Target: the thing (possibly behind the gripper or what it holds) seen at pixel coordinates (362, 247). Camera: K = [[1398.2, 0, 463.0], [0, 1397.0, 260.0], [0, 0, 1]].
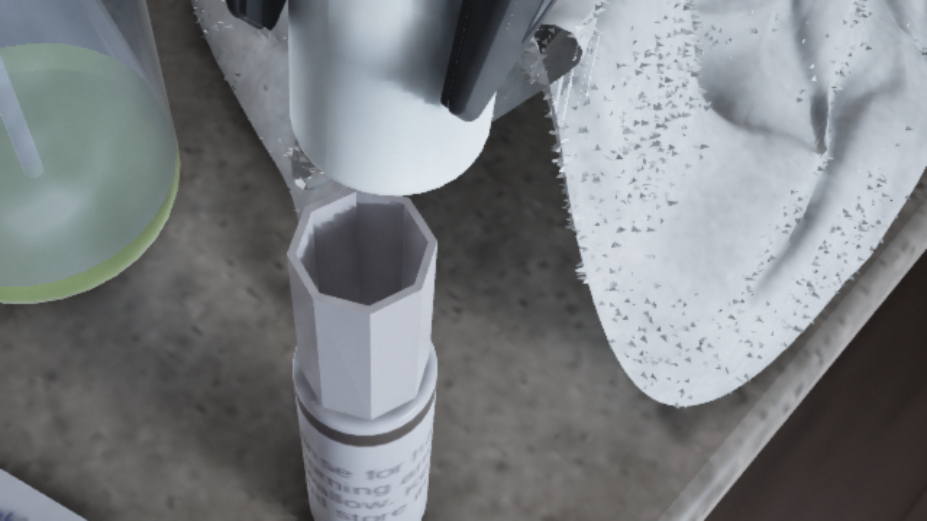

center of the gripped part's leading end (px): x=390, y=122
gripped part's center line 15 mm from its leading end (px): x=395, y=55
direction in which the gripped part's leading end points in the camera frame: [-0.09, 0.55, 0.83]
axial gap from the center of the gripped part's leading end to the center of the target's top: 26.3 mm
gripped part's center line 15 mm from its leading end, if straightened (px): x=390, y=61

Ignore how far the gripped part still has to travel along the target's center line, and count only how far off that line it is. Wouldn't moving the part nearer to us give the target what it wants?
Yes

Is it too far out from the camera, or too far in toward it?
Too far out from the camera, 6.7 mm.

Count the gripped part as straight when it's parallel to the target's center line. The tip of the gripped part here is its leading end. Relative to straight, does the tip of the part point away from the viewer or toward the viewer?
toward

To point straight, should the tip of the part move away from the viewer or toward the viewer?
away
